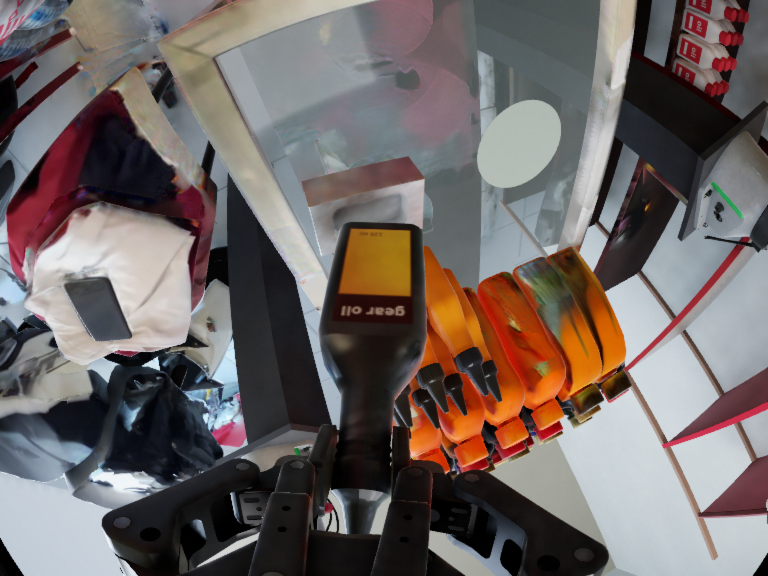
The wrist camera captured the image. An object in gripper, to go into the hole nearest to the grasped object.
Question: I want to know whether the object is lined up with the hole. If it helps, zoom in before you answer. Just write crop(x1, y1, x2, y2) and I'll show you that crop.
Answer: crop(220, 90, 660, 530)
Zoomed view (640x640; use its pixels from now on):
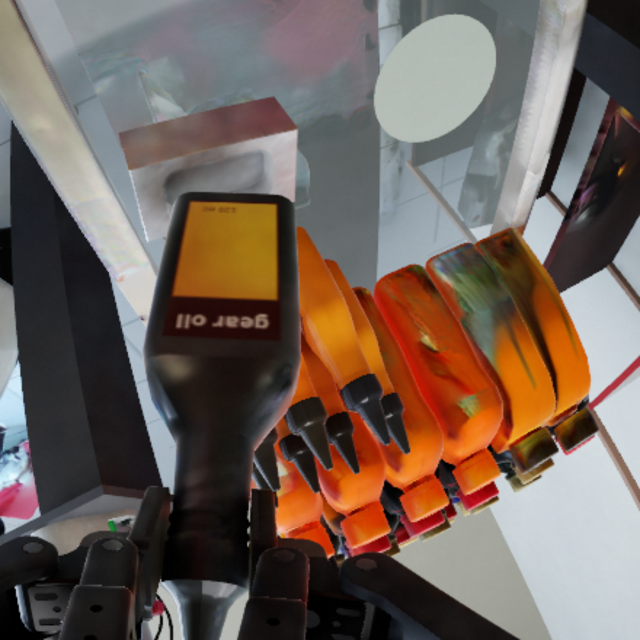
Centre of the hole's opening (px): [219, 186]
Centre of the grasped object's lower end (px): [234, 218]
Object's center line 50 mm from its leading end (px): [228, 292]
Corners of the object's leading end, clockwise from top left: [176, 189], [293, 193], [288, 245], [180, 241]
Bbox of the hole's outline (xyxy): [159, 146, 272, 225]
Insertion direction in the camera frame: [-0.32, -0.75, 0.58]
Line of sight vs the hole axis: 43 degrees
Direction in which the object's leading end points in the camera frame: [0.05, -0.72, 0.70]
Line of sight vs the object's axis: 38 degrees
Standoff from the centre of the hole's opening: 0.025 m
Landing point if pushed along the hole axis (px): [219, 187]

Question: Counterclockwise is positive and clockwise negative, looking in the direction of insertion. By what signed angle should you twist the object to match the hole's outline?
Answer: +4°

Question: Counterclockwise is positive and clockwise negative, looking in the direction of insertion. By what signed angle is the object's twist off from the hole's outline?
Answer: -4°

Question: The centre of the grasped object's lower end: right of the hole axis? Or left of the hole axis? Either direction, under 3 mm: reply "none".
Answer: none

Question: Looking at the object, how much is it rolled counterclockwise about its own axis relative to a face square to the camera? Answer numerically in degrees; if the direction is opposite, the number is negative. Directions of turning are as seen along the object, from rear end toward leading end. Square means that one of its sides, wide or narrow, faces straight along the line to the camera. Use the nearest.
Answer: 4

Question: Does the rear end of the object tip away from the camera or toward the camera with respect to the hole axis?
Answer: Toward

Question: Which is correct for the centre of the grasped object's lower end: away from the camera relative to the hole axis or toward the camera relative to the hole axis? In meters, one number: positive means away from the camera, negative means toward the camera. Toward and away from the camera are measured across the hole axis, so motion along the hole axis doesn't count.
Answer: 0.000
